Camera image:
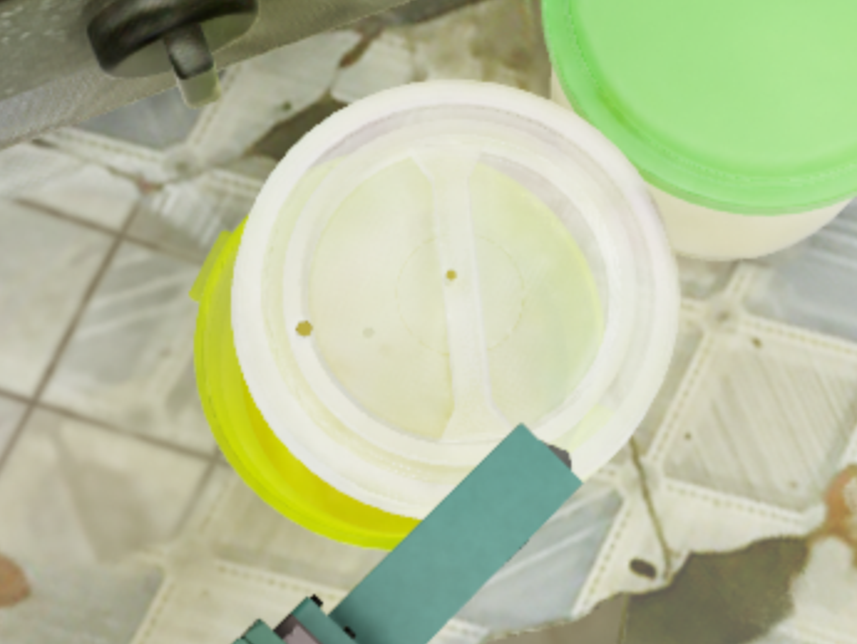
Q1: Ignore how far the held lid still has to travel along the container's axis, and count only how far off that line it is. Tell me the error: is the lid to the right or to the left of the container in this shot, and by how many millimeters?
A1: To the right, 16.0 millimeters

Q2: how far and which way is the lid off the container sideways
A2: 16.0 mm right

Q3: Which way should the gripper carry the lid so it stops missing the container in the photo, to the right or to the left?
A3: It should carry it to the left.

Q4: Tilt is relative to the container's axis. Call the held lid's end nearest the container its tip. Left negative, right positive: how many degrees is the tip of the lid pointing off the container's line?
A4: -5°

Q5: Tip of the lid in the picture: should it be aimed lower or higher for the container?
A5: higher

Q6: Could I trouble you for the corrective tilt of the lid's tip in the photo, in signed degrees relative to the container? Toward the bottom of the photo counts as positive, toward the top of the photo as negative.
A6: -4°

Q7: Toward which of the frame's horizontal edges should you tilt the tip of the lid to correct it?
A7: Toward the top edge

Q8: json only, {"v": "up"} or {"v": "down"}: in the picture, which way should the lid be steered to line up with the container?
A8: {"v": "down"}
